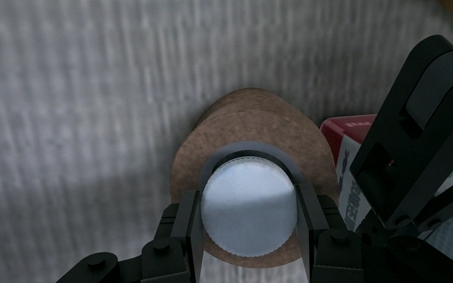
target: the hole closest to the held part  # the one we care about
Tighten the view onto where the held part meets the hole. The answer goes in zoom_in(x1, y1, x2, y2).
zoom_in(170, 93, 360, 283)
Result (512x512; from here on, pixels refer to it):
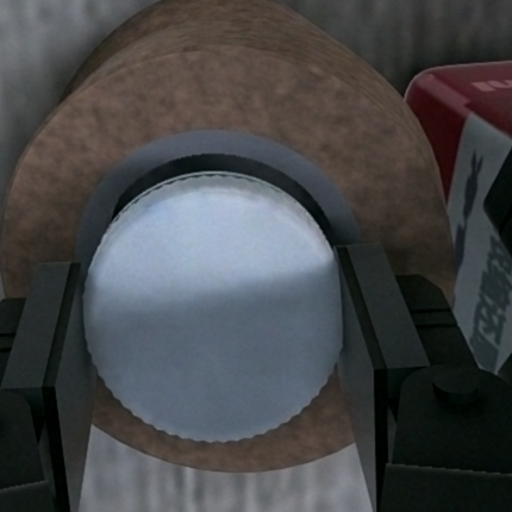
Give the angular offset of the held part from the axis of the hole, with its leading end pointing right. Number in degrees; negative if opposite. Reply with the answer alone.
-5
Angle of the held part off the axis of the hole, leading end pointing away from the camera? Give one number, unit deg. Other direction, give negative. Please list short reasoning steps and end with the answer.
If it were straight, the held part would be seen about 25° from end-on
It's seen about 15° from end-on
Its tail end leans 25 - 15 = 10° toward the camera, so its leading end points away from the camera
Answer: 10
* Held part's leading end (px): [214, 293]
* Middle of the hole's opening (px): [218, 271]
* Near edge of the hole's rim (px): [254, 159]
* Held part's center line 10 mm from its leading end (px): [214, 311]
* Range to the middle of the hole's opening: 18.7 cm
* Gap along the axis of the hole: 9.0 mm
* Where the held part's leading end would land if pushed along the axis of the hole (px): [221, 271]
